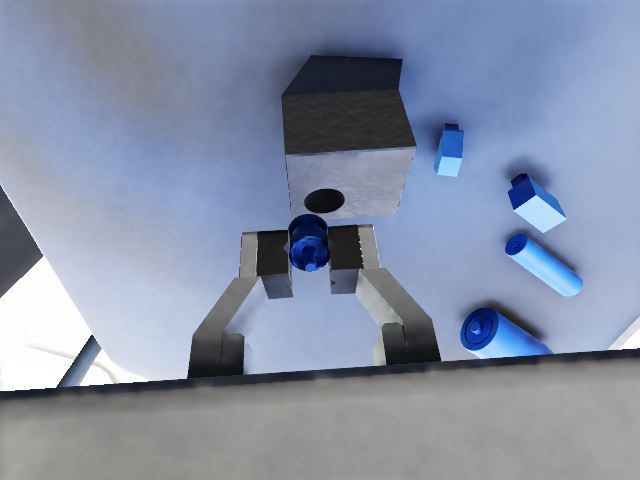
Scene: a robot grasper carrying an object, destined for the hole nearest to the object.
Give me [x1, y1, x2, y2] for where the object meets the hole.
[210, 130, 390, 310]
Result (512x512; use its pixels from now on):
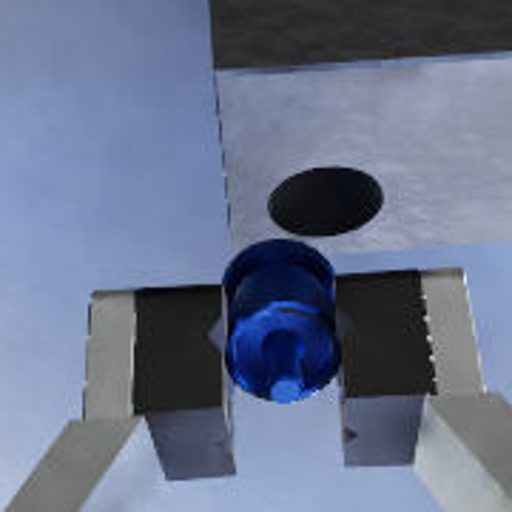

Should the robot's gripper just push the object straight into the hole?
Not yet. Swing the object's rear end 28 degrees away from the viewer, pivoting on its leading end. Move the object 7 mm to the right and 6 mm away from the viewer. Then push it straight in.

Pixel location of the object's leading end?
(279, 289)

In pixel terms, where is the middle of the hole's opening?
(325, 203)

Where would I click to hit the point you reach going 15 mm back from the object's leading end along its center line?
(282, 353)

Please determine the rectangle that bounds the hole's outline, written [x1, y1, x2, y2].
[267, 166, 383, 237]

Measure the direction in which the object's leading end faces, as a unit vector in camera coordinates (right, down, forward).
[-0.05, -0.51, 0.86]

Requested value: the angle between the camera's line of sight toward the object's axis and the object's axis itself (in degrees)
29

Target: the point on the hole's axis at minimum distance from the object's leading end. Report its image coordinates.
(338, 306)

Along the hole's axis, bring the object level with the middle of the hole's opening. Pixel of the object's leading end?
(269, 183)
